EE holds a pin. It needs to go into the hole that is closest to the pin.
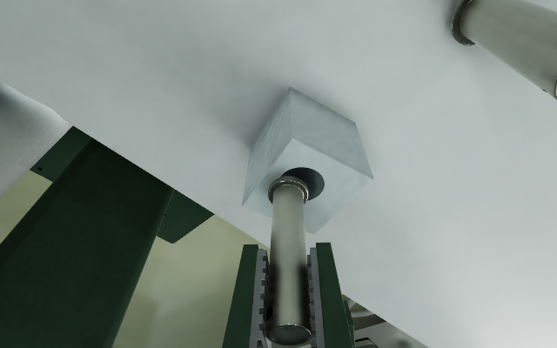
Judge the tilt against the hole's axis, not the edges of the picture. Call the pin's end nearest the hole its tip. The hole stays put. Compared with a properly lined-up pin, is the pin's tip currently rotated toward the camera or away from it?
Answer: The tip is rotated 3° away from the camera.
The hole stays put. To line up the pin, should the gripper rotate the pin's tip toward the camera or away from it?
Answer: Rotate the tip 3° toward the camera.
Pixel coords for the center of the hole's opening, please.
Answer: [300, 185]
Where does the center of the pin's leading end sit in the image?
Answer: [288, 191]
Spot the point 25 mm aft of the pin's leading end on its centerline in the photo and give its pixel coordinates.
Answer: [288, 232]
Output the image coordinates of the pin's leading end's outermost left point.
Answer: [268, 191]
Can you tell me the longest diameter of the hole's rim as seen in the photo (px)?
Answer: 47
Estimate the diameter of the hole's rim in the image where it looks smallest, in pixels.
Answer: 34
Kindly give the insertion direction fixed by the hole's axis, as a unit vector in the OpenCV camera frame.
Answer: [0.02, -0.66, 0.75]
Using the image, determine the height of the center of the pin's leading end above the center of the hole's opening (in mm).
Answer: 1.4
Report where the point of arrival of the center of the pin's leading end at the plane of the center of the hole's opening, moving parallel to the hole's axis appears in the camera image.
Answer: [288, 188]
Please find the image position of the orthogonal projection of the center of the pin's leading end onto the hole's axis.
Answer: [301, 187]
